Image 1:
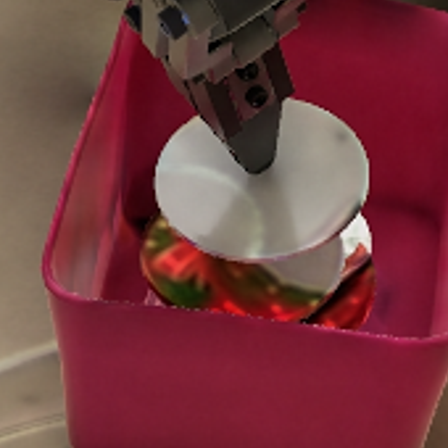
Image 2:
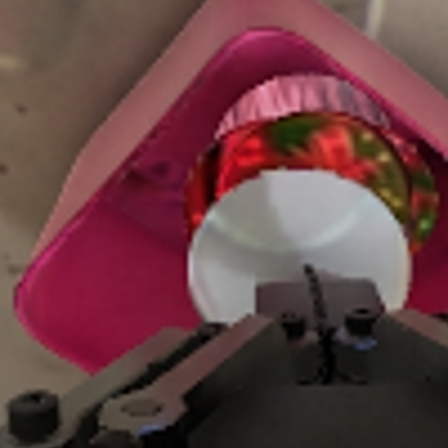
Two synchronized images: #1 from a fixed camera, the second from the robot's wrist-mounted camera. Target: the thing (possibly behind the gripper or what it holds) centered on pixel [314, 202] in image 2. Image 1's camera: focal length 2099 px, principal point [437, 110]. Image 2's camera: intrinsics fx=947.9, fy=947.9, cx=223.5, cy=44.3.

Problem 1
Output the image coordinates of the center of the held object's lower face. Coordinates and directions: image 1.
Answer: [262, 180]

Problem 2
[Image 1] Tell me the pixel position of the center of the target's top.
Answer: [242, 248]

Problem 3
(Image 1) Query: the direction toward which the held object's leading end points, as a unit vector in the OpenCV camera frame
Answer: [-0.01, 0.68, 0.73]

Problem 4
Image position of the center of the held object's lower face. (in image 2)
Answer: [298, 269]

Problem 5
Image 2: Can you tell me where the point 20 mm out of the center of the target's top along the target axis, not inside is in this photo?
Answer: [322, 245]

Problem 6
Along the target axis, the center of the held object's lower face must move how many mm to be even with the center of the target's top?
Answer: 30 mm

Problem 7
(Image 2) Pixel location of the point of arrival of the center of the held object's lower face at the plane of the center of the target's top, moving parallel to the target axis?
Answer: [289, 202]

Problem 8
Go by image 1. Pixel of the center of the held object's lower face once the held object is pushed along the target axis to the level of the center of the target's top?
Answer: [256, 264]

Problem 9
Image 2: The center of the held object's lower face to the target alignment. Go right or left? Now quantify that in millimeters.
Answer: right, 7 mm

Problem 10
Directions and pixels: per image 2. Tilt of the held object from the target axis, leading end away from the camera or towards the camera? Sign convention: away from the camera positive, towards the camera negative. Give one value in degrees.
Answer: 8

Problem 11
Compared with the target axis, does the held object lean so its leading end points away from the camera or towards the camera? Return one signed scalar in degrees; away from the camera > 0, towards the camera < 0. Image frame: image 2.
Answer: 8
